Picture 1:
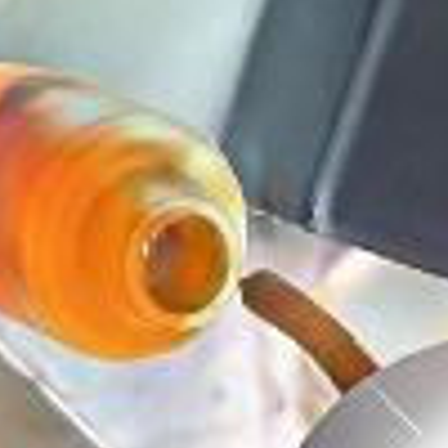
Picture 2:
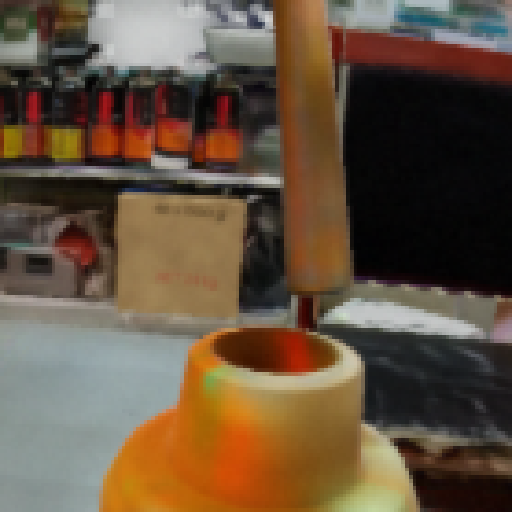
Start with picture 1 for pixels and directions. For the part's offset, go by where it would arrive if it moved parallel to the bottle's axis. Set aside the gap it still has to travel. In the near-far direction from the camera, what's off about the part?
It's too far from the camera.
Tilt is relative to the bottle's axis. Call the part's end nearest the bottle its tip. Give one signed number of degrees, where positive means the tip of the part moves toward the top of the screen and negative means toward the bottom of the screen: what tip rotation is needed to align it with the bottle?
-7
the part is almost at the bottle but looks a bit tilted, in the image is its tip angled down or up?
its tip is angled up.
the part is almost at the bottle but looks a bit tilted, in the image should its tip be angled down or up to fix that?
its tip should be angled down.
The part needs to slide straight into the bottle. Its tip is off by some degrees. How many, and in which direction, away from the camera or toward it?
14 degrees, away from the camera.
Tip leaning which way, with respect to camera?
Away from the camera.
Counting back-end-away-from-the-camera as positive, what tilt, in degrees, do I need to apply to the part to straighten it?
14 degrees
